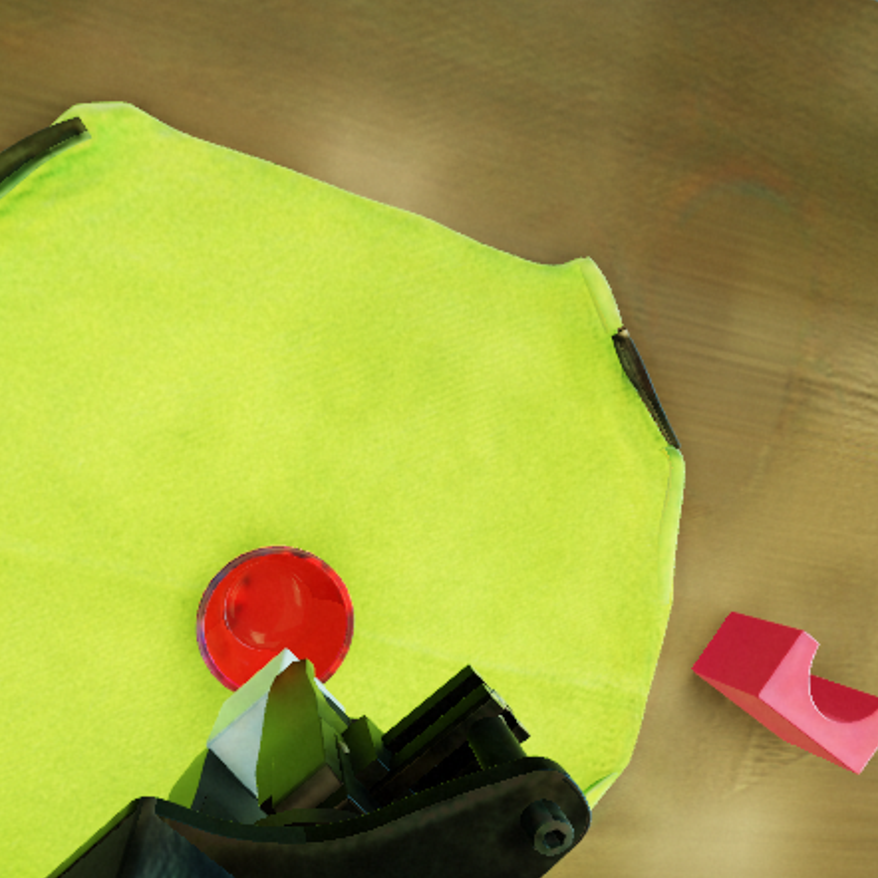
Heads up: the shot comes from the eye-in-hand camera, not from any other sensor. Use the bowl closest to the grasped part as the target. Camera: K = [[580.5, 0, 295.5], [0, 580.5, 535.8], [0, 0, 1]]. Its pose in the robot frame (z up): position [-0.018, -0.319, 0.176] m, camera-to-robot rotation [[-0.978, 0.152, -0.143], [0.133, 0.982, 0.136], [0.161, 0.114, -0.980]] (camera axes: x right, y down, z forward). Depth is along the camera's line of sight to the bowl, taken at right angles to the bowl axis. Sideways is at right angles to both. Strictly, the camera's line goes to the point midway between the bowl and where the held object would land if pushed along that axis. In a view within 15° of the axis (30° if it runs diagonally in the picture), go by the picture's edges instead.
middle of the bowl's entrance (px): [277, 625]
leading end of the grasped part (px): [283, 705]
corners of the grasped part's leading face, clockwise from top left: [222, 702], [287, 645], [345, 707], [280, 762]
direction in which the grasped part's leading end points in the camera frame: [0.06, -0.15, 0.99]
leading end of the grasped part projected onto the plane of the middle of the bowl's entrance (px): [276, 683]

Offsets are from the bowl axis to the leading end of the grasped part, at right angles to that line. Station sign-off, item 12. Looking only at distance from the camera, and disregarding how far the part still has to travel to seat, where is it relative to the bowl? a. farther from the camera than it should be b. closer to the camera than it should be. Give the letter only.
a

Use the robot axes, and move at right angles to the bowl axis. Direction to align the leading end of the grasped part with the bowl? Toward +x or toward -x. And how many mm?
-x, 3 mm

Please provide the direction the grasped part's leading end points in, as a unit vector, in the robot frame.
[-0.23, -0.01, -0.97]

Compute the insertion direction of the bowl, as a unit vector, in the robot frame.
[0.00, 0.00, -1.00]

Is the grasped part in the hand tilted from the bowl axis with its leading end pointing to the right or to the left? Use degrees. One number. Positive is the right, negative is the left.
+13

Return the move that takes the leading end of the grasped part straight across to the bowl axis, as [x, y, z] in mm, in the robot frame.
[-2.8, -17.5, 0.0]
